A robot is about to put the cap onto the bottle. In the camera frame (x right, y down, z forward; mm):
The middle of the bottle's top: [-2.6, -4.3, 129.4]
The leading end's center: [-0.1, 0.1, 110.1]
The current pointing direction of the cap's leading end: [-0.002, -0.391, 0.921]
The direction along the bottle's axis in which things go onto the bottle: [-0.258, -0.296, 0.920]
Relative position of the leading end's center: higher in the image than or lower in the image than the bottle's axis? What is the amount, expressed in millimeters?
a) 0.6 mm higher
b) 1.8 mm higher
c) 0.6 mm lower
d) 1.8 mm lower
b
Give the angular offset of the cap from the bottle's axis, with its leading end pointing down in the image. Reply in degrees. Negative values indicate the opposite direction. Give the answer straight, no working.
-5
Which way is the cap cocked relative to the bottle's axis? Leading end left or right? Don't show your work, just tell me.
right
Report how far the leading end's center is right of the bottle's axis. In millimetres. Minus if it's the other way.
-2.6
